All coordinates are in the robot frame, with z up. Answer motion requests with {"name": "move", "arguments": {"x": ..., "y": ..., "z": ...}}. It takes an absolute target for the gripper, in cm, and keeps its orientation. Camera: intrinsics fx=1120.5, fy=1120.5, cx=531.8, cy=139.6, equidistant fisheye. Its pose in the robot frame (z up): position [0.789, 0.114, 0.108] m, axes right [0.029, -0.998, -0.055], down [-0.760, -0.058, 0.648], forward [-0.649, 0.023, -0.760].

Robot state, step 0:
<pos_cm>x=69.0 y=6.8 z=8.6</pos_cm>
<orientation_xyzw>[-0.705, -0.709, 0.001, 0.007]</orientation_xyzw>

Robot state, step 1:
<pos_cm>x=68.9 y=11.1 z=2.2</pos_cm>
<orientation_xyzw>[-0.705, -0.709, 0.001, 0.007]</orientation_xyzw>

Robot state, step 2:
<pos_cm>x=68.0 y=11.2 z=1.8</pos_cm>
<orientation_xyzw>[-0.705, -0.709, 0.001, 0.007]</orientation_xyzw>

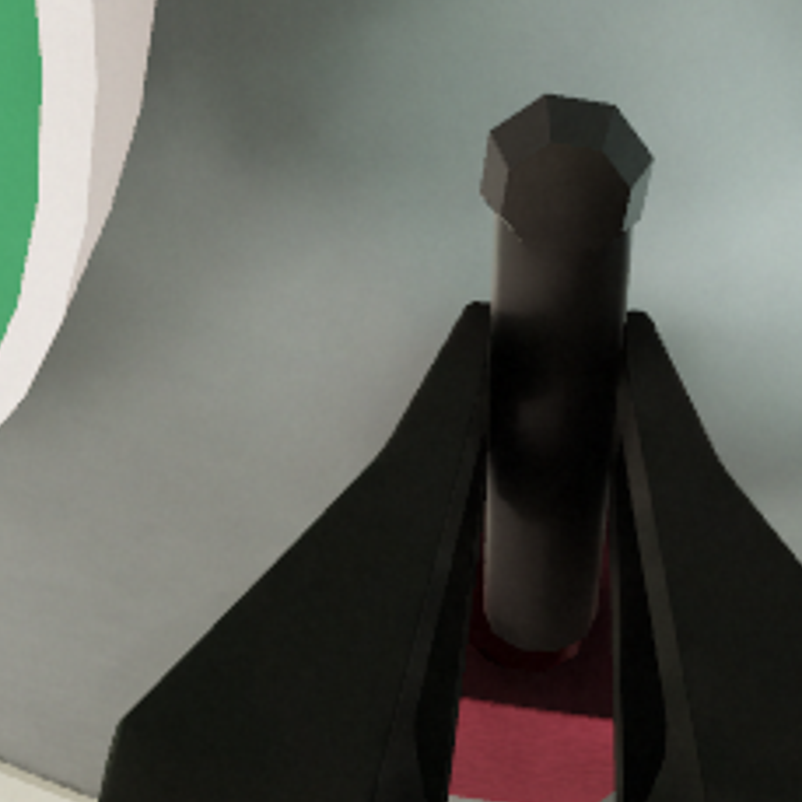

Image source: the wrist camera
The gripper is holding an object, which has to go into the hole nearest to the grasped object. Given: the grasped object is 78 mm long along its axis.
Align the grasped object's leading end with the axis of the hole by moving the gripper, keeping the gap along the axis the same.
{"name": "move", "arguments": {"x": 68.0, "y": 11.4, "z": 1.6}}

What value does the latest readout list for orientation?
[-0.705, -0.709, 0.001, 0.007]

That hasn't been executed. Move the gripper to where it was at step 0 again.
{"name": "move", "arguments": {"x": 69.0, "y": 6.8, "z": 8.6}}

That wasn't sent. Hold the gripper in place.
{"name": "move", "arguments": {"x": 68.0, "y": 11.2, "z": 1.8}}
